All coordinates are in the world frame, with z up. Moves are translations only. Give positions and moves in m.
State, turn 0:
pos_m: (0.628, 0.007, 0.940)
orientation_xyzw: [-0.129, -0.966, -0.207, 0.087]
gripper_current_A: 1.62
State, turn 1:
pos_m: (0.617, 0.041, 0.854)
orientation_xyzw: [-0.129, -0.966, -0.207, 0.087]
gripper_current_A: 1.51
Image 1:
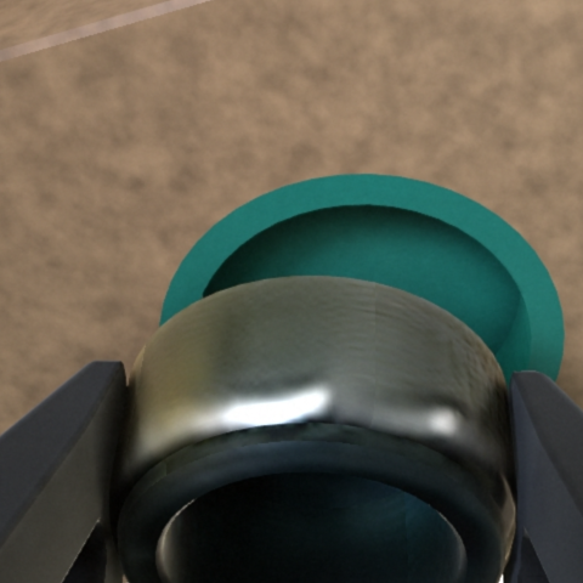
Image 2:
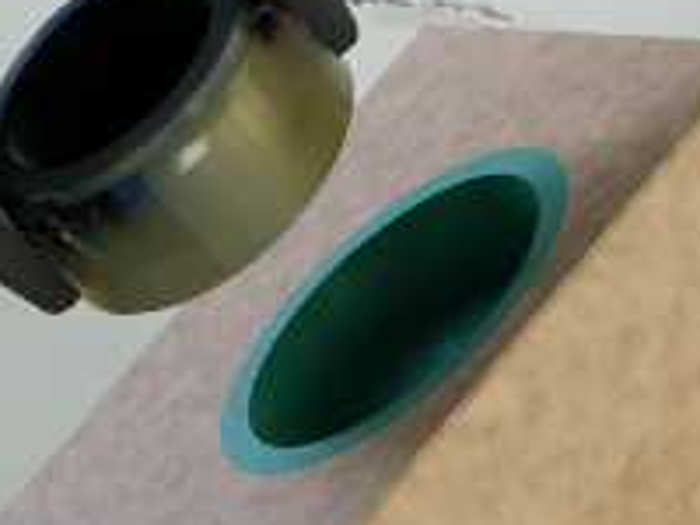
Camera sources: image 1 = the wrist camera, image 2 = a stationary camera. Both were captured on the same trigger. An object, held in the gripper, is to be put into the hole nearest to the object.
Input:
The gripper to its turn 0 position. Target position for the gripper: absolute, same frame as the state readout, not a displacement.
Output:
(0.628, 0.007, 0.940)
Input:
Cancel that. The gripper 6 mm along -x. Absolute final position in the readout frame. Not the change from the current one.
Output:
(0.611, 0.041, 0.854)
